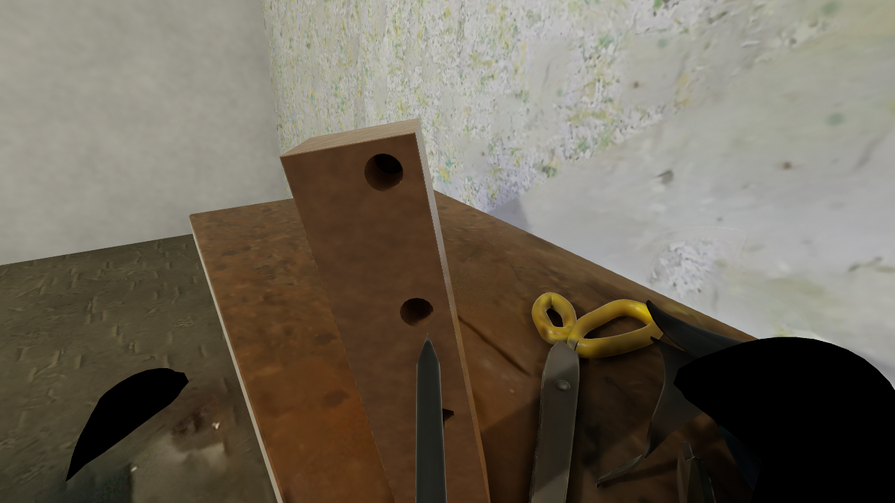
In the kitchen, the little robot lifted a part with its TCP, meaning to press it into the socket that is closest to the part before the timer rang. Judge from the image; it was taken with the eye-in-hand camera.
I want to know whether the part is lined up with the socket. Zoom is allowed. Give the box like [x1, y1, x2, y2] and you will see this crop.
[340, 240, 500, 400]
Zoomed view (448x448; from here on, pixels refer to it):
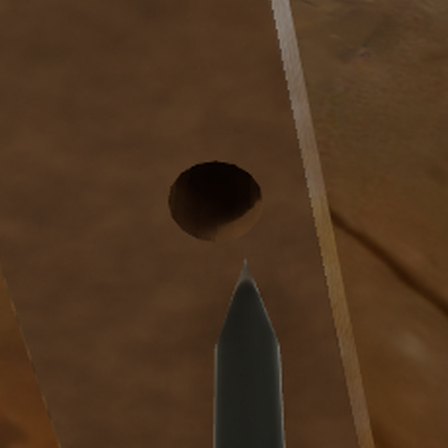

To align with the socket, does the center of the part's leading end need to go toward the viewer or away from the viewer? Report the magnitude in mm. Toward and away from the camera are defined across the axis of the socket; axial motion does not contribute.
away, 1.8 mm

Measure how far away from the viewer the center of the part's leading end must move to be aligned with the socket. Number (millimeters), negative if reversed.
1.8

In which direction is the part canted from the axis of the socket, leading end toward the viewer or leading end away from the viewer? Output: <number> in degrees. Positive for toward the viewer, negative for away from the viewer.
8

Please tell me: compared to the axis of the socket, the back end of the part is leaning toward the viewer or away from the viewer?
away
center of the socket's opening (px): [215, 202]
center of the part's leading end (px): [245, 258]
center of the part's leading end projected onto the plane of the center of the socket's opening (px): [247, 190]
